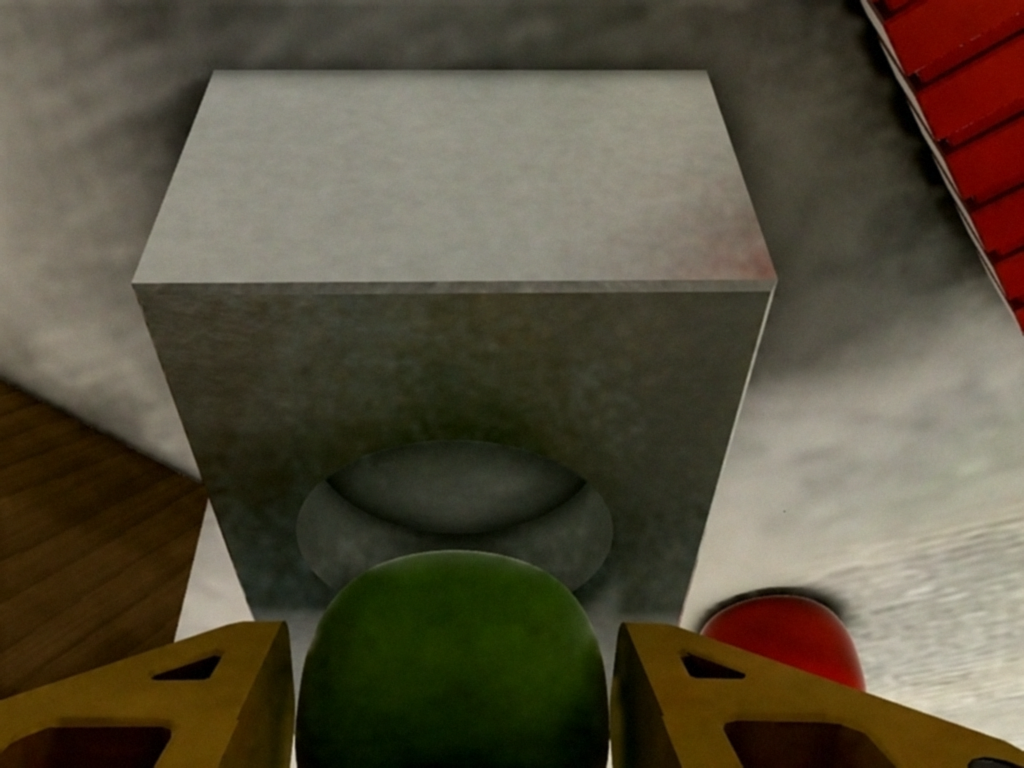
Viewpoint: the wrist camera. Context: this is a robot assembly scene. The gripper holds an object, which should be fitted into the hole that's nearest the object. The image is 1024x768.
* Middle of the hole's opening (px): [455, 541]
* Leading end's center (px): [456, 612]
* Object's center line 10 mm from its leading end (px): [454, 708]
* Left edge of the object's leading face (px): [328, 611]
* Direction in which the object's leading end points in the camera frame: [-0.02, -0.74, 0.67]
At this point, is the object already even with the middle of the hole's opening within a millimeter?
No
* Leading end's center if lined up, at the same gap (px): [455, 583]
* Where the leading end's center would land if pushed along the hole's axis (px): [457, 571]
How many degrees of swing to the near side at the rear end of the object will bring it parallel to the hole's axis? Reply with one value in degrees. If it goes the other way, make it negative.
1
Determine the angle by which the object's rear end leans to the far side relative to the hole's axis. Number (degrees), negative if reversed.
1
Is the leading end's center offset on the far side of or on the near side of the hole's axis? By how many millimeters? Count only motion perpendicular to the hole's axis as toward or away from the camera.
5 mm to the far side
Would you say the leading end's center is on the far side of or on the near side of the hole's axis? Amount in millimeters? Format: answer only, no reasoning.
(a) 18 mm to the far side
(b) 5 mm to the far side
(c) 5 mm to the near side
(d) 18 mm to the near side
b
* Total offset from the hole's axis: 5 mm
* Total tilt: 1 degree
